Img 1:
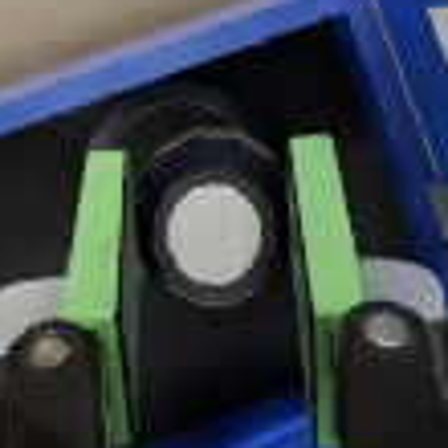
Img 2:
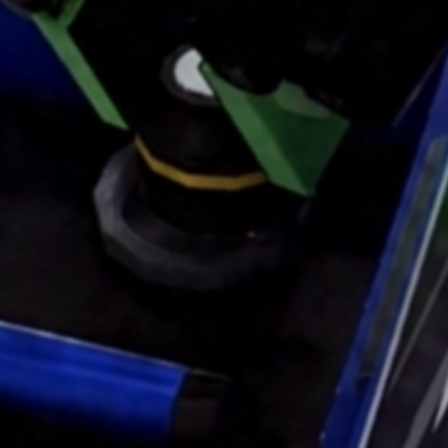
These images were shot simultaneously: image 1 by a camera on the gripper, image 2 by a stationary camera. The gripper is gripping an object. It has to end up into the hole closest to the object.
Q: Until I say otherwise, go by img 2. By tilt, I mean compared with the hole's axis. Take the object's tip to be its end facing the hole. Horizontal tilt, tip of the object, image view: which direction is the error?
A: Left
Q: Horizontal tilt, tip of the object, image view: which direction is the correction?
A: Right
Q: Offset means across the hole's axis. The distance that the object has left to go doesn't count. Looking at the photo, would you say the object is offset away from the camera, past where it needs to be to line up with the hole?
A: No
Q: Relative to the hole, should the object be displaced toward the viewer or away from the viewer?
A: Away from the viewer
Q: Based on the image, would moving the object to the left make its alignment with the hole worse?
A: No
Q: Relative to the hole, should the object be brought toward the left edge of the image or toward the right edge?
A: It should be brought toward the left edge.
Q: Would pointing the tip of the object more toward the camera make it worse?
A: Yes
